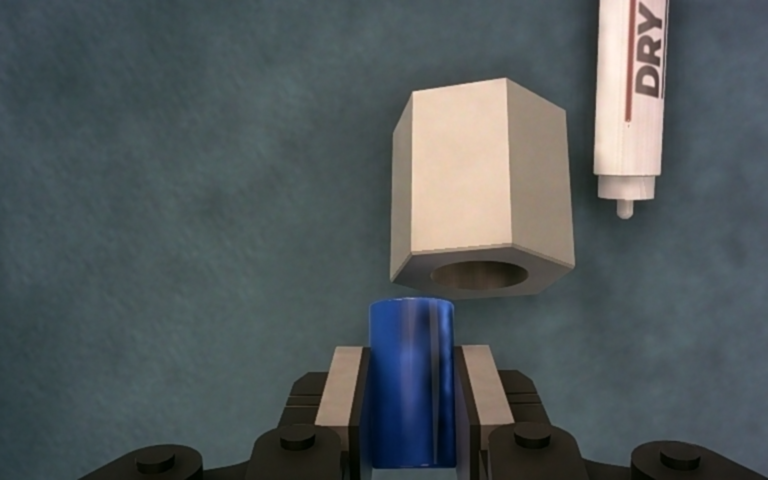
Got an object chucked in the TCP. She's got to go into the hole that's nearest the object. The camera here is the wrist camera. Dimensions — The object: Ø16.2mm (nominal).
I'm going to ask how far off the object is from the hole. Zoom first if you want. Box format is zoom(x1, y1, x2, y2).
zoom(170, 70, 580, 480)
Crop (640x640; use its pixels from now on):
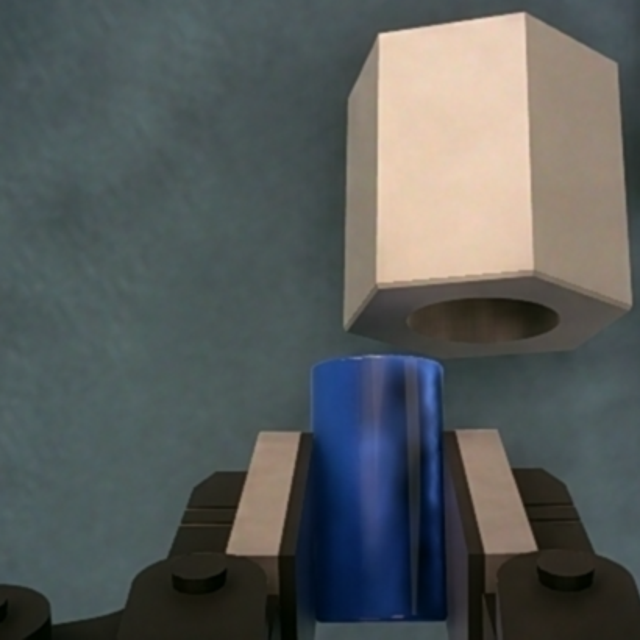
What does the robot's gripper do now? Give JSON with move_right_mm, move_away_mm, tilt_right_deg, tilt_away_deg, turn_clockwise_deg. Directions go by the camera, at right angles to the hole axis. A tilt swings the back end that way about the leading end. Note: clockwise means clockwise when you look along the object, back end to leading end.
{"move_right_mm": 13.2, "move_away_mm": 0.4, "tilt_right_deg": -1, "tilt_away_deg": -4, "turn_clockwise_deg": 0}
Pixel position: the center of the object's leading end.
(376, 367)
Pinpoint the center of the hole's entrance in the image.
(483, 321)
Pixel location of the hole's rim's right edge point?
(560, 321)
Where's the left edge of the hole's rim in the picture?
(406, 321)
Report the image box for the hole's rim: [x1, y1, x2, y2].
[406, 297, 560, 343]
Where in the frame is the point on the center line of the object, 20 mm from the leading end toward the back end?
(379, 533)
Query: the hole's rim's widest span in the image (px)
154
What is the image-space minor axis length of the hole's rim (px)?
45
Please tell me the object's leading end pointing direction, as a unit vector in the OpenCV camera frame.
[-0.01, -0.96, 0.27]
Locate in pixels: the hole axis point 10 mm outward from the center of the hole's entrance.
(484, 400)
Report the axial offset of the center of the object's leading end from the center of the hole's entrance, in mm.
6.1
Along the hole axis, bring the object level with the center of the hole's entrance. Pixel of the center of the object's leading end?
(377, 320)
